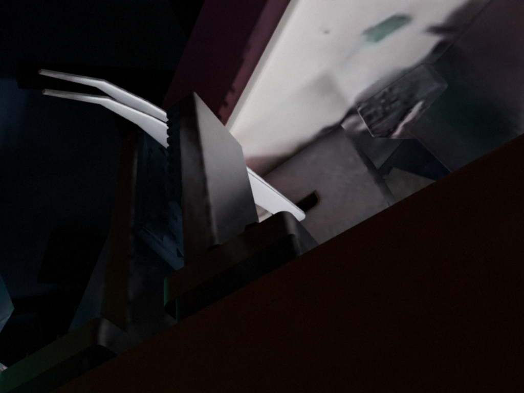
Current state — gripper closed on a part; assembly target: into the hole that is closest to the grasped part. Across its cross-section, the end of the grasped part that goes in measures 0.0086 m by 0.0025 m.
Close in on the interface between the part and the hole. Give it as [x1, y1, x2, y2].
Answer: [260, 170, 380, 290]
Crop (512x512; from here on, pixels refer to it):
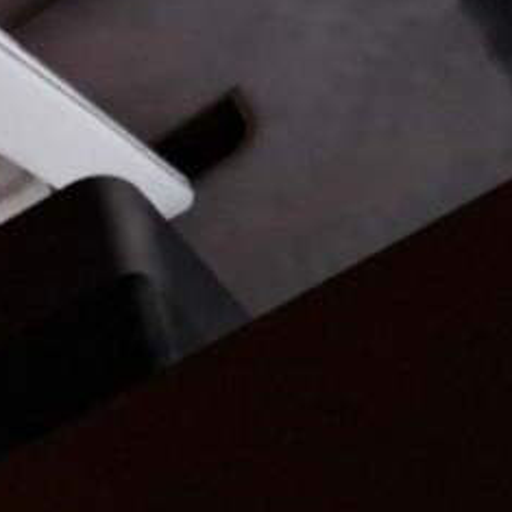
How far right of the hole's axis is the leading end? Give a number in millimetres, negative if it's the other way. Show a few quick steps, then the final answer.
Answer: Leading end at [163, 211], hole at [194, 147]
Gap along the axis ≈ 12.8 mm
Pushed straight in, it lands at [213, 245]
Its miss has a component of 16.5 px right
Scale that way ≈ 9.14 px/mm
Offset = 16.5 / 9.14 = 1.8 mm
Answer: 1.8
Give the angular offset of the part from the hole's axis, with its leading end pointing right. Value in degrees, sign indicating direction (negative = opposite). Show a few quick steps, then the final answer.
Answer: Leading end at [163, 211]
30 mm back along its center line: [31, 125]
If it were straight, that would be at [26, 119]
The difference has a component of 5.2 px right
At about 10.4 px/mm, that's 5.2 / 10.4 = 0.5 mm
Its tail end leans asin(0.5 / 30) = 1° that way, so its leading end points left
Answer: -1
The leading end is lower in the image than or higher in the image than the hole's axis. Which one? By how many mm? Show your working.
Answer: Leading end at [163, 211], hole at [194, 147]
Gap along the axis ≈ 12.8 mm
Pushed straight in, it lands at [213, 245]
Its miss has a component of 99.6 px down in the image
Scale that way ≈ 9.31 px/mm
Offset = 99.6 / 9.31 = 10.7 mm
Answer: Lower, 10.7 mm
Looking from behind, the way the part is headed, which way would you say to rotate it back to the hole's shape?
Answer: Counterclockwise.
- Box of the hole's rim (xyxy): [136, 98, 245, 193]
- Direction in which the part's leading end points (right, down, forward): [0.44, 0.28, 0.85]
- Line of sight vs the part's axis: 27°
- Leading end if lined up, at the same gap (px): [144, 110]
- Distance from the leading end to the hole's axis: 10.8 mm
